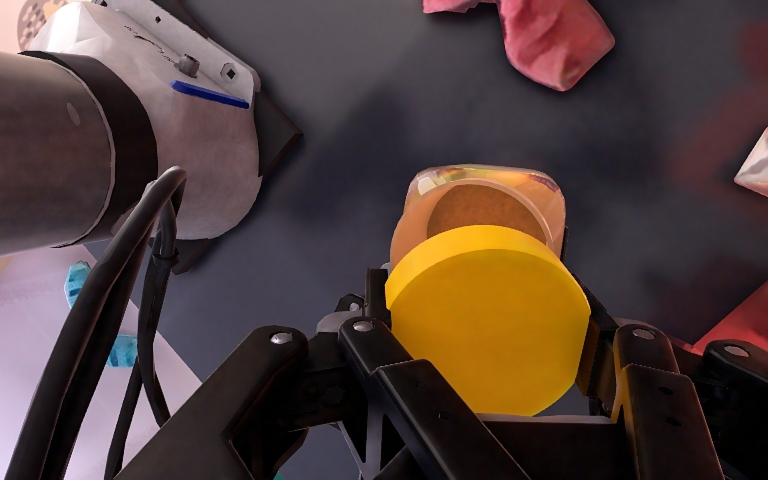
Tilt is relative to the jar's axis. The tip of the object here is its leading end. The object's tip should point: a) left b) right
b

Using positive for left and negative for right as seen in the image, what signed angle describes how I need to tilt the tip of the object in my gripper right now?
-17°

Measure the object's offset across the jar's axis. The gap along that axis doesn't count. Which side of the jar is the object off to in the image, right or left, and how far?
Right, 4.4 mm

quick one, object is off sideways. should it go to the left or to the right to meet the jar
to the left

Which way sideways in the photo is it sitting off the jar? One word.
right

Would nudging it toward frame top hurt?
No

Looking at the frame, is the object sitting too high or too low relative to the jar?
Too low

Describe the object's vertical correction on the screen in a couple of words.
Move it up

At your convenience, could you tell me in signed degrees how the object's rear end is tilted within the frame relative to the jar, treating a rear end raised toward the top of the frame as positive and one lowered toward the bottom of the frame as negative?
-14°

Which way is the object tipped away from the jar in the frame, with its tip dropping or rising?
rising

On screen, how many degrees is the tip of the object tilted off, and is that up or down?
14°, up
